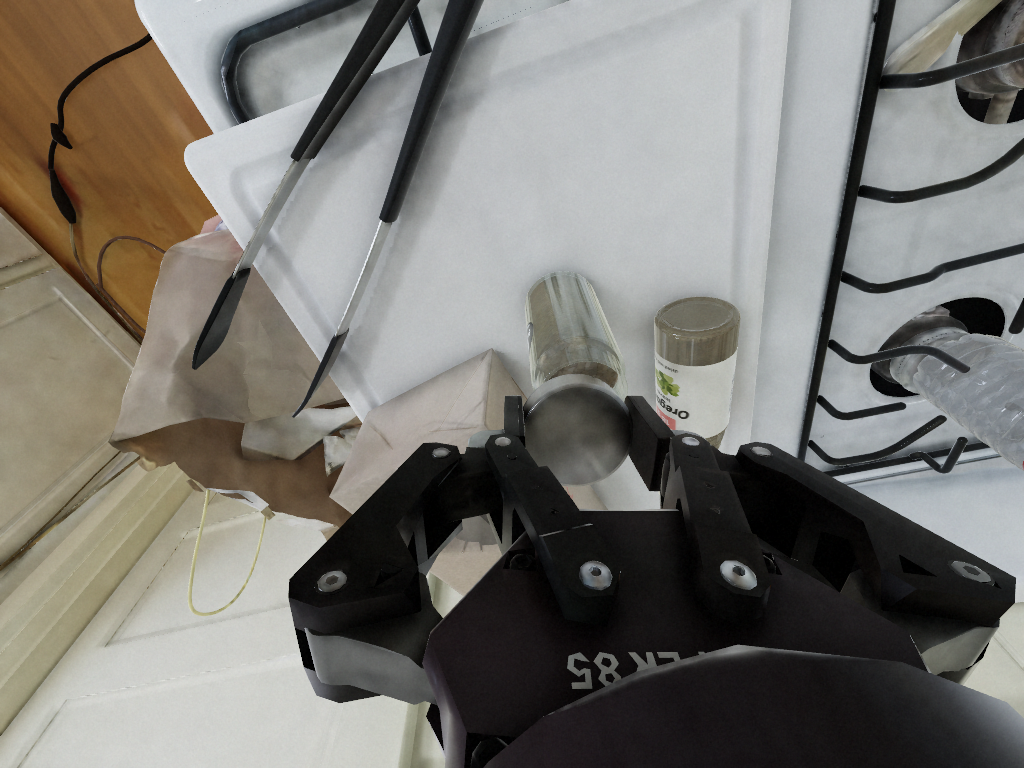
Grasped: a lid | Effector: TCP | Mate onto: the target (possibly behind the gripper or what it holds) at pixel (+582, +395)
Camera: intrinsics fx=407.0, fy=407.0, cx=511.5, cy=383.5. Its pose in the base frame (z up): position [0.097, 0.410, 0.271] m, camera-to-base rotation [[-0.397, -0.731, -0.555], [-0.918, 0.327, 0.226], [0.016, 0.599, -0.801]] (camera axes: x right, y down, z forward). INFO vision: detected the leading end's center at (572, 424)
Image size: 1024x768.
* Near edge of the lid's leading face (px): (559, 375)
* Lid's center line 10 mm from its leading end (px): (576, 434)
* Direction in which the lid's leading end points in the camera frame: [-0.03, -0.29, 0.96]
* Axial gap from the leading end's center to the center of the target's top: 12 mm
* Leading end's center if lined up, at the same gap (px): (587, 413)
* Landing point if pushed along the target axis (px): (568, 407)

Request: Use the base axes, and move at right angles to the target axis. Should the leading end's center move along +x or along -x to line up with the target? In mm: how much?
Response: +x, 4 mm

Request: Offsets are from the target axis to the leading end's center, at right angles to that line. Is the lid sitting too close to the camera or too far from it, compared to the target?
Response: Too far

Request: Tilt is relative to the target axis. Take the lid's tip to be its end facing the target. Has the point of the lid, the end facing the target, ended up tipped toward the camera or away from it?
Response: Away from it

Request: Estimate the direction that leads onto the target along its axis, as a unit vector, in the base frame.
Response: [0.00, 0.00, -1.00]

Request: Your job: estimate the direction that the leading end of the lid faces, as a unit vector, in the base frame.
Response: [-0.31, 0.15, -0.94]

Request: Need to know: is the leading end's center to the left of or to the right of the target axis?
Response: Left

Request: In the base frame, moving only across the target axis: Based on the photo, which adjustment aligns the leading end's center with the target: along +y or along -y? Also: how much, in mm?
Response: -y, 8 mm
